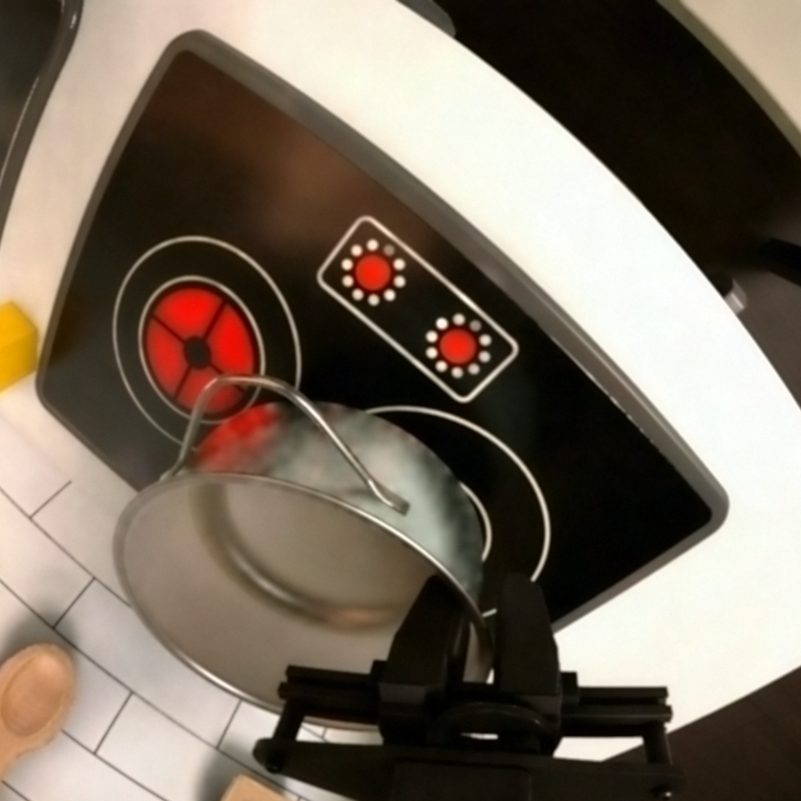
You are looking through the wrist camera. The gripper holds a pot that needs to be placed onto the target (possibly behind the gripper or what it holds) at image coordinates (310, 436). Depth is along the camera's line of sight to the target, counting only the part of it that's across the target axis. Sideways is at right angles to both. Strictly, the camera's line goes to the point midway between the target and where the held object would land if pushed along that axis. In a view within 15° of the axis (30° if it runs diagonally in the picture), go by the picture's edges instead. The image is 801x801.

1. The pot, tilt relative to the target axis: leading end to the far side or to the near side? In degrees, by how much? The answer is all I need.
3 degrees to the near side

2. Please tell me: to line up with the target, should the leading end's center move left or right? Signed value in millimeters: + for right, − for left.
-26

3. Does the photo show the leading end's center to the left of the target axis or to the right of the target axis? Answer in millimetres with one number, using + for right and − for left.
26

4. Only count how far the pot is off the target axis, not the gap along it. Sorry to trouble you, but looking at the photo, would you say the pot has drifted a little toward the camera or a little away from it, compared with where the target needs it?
away

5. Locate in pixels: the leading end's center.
(335, 521)

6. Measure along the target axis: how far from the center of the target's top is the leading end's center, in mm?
22 mm

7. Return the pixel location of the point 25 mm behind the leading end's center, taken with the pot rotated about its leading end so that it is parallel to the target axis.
(309, 566)

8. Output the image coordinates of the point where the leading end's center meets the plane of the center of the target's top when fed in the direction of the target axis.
(354, 489)
